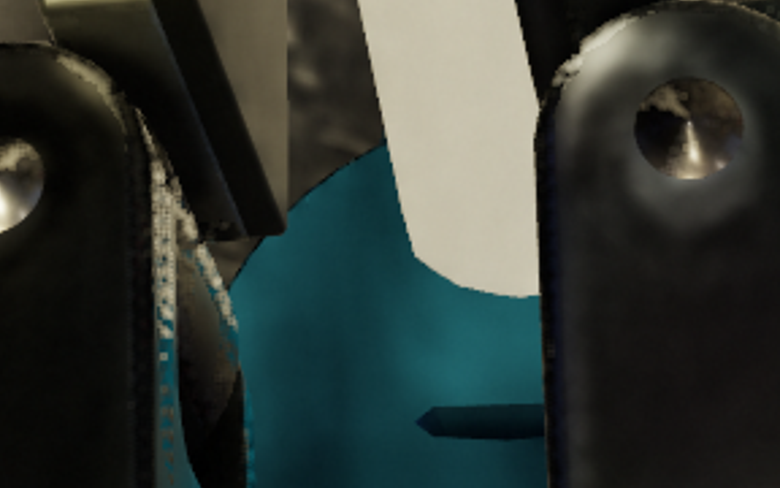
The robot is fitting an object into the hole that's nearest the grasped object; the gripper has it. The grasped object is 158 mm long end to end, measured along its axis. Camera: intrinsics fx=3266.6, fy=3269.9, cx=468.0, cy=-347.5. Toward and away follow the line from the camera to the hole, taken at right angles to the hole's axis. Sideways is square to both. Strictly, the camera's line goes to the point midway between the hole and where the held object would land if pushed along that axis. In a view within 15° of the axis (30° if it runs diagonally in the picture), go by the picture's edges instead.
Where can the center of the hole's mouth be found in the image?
(510, 422)
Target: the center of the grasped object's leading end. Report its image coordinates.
(523, 286)
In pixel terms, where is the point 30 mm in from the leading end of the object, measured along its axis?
(462, 60)
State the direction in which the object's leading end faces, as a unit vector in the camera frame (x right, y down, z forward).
[0.13, 0.58, 0.81]
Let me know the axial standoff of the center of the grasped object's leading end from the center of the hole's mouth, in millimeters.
27.7 mm
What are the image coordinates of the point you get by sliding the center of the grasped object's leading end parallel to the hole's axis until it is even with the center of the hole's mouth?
(570, 413)
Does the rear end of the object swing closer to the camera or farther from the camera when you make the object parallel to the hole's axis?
Closer
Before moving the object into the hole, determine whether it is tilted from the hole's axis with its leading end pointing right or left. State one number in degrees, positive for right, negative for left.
-3
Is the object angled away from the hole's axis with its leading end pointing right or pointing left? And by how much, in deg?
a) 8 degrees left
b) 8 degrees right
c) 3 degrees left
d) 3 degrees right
c
